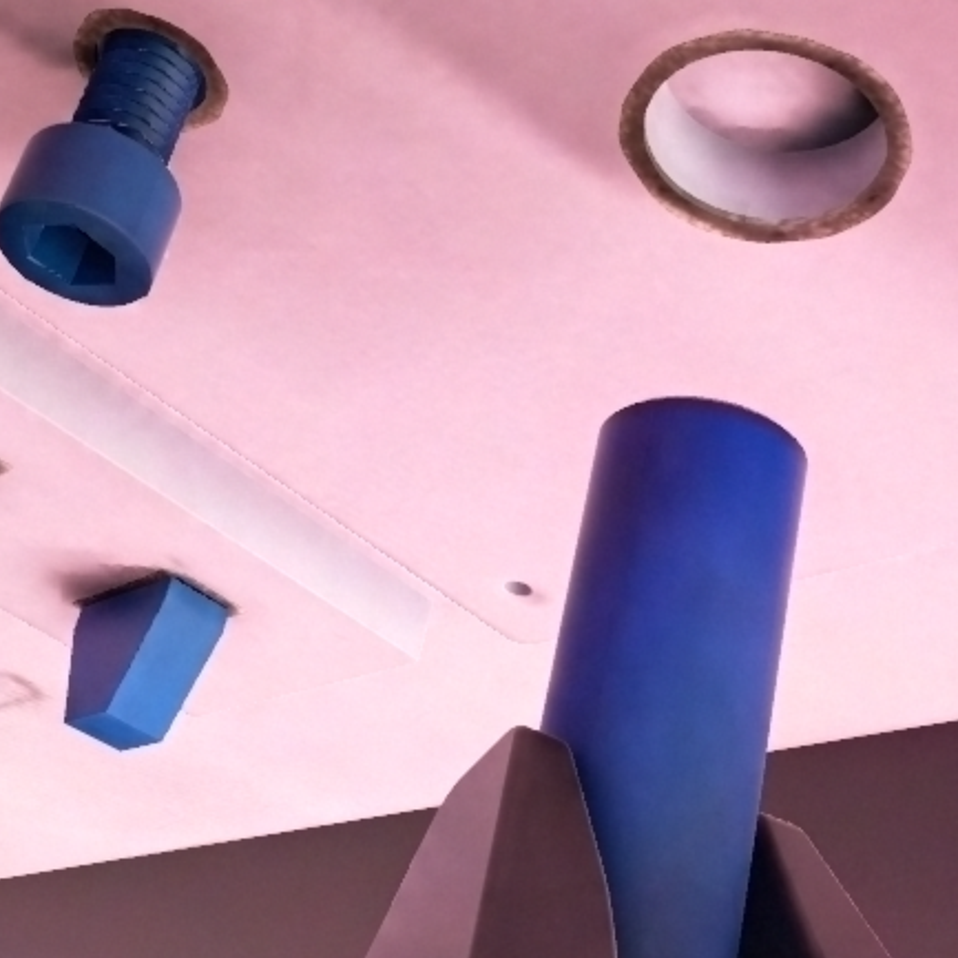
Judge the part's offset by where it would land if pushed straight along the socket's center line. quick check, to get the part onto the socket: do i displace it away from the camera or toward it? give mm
toward the camera, 8.4 mm

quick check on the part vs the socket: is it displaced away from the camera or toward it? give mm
away from the camera, 8.4 mm

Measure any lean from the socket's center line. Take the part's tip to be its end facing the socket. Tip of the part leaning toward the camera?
Yes

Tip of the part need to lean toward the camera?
No

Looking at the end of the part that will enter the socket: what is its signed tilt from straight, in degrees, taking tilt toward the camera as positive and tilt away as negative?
4°
